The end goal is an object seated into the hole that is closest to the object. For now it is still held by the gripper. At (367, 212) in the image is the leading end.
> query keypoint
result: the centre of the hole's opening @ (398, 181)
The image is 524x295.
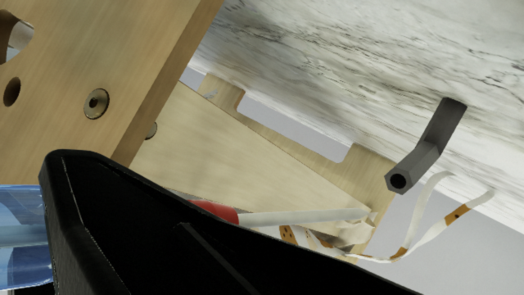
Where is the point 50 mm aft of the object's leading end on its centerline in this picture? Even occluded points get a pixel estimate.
(295, 217)

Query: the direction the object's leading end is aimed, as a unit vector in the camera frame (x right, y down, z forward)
[0.70, 0.07, 0.72]

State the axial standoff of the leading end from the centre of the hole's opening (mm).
34.1 mm

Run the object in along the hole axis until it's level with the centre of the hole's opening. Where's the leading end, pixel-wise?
(393, 186)

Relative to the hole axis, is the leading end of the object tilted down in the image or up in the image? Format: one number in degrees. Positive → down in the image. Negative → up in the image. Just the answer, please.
+18

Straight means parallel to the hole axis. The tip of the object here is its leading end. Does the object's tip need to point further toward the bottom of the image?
No

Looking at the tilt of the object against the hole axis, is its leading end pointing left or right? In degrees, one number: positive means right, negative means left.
+11

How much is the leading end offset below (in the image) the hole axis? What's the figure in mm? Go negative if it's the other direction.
+3.3
